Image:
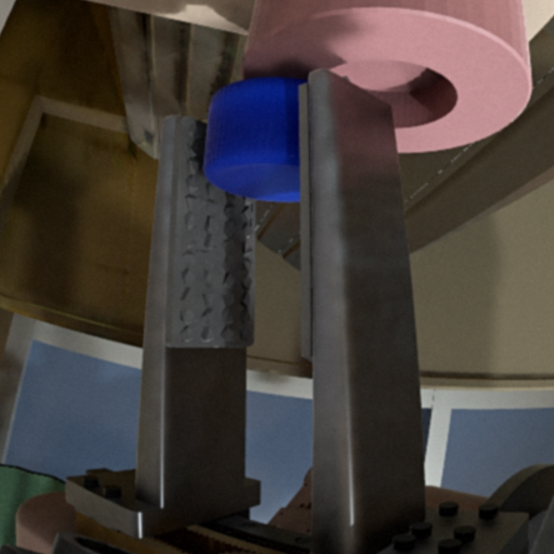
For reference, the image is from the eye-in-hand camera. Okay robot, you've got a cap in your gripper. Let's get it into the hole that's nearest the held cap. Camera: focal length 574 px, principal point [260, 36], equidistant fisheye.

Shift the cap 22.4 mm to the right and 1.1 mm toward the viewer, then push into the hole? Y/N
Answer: No. Tilt the cap's rear end 6° to the left, pivoting on its leading end. Then make that move, and push it straight in.
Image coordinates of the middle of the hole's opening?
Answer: [385, 97]
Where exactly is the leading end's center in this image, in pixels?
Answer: [281, 110]
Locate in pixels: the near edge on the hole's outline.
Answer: [395, 60]
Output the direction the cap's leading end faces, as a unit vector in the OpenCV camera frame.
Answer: [0.07, -0.85, 0.52]
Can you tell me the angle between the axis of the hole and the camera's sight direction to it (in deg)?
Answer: 62
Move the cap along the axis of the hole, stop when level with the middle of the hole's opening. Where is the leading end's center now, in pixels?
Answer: [284, 88]
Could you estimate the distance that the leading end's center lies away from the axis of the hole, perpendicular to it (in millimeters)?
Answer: 22.4
